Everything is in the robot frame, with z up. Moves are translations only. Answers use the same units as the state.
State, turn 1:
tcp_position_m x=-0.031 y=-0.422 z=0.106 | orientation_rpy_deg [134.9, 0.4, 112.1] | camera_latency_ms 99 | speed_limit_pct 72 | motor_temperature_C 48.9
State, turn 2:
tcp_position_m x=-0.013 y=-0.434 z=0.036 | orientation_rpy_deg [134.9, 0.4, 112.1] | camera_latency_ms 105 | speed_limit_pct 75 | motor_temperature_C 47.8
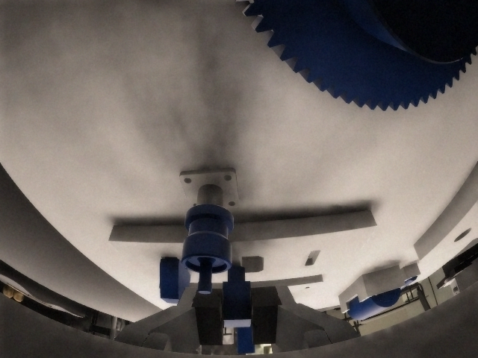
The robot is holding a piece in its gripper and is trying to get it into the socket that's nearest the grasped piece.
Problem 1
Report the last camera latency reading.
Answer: 105 ms

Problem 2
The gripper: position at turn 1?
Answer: x=-0.031 y=-0.422 z=0.106

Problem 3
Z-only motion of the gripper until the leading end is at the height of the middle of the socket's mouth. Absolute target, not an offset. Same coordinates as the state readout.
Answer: x=-0.013 y=-0.434 z=0.034
